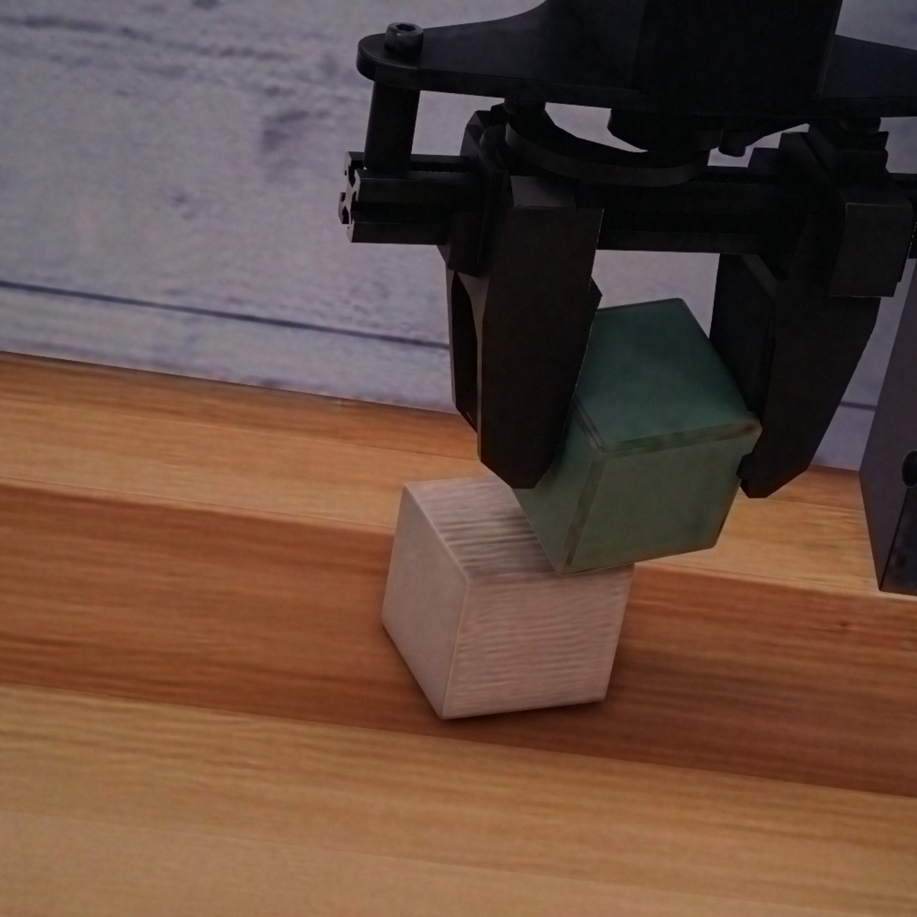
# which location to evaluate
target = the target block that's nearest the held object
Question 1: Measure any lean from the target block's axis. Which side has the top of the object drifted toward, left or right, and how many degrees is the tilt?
Right, 5°

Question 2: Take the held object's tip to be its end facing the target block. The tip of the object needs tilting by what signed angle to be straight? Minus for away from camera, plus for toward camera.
+14°

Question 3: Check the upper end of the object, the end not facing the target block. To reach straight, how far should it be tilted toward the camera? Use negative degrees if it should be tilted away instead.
-14°

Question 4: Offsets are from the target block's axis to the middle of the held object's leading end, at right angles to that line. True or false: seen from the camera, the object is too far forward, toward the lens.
True

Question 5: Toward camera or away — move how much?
3.7 mm away from the camera.

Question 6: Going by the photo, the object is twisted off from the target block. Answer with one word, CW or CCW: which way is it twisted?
CCW

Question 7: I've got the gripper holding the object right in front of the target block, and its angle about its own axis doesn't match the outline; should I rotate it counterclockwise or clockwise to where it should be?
Rotate it 4° clockwise.

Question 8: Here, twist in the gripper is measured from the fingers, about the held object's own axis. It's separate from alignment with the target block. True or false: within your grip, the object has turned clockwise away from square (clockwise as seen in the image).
False

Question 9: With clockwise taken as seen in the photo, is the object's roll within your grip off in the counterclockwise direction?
Yes

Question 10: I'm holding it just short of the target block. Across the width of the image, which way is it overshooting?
To the right.

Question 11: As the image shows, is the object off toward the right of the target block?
Yes
